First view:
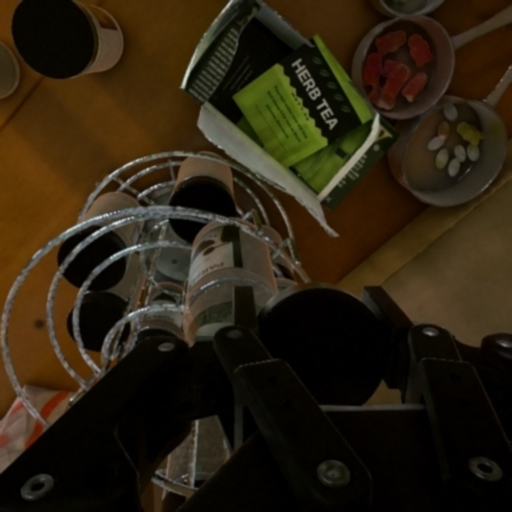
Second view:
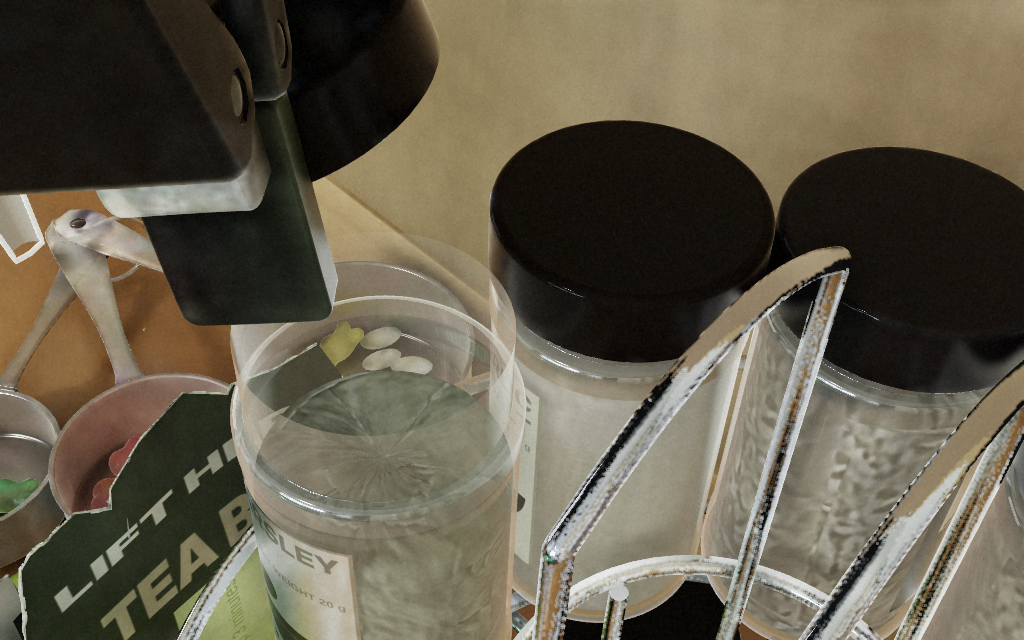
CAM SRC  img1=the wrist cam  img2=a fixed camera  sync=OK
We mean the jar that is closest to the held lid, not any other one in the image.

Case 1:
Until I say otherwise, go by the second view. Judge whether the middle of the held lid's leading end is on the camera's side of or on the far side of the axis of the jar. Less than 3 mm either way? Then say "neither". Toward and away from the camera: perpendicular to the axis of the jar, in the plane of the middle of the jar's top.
Far side
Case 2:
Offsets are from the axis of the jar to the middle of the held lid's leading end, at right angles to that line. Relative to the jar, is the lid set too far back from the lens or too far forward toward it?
Too far back from the lens, 28.5 mm.
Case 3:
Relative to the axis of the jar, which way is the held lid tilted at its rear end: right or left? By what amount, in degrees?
19° left
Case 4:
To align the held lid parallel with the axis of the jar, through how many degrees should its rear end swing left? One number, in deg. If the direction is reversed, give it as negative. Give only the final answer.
-19
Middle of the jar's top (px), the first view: (234, 323)
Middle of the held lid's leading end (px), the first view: (313, 345)
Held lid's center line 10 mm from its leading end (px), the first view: (318, 354)
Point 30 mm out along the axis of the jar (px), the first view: (236, 369)
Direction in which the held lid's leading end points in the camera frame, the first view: [-0.04, -0.10, 0.99]
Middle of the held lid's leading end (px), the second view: (294, 93)
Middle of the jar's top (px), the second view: (379, 393)
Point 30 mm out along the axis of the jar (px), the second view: (368, 242)
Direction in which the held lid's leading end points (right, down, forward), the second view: [0.30, 0.65, 0.70]
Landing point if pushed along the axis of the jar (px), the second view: (314, 267)
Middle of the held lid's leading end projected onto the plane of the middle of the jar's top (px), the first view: (297, 295)
